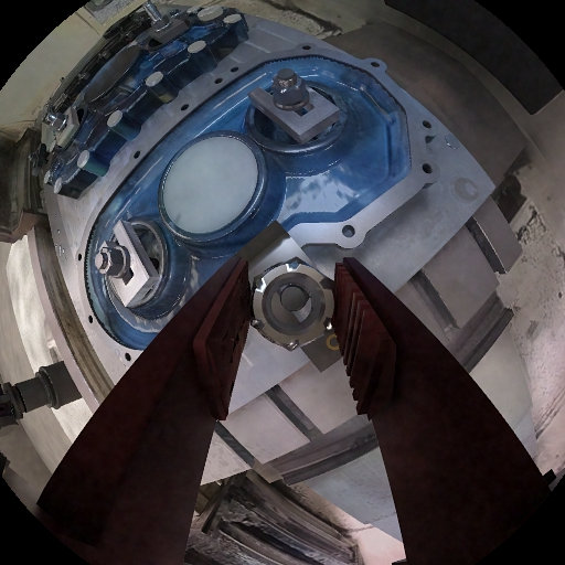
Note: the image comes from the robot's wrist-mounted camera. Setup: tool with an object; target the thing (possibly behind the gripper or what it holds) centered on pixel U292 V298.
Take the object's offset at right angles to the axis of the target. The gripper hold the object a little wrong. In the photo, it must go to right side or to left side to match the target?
Left side
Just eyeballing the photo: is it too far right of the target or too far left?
It's too far right.
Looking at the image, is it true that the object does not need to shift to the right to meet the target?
Yes
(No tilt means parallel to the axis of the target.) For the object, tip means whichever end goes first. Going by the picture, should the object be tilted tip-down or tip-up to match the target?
tip-up
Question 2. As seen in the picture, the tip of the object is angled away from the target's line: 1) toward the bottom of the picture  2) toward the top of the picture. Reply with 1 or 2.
1
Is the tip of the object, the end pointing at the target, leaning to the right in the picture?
No
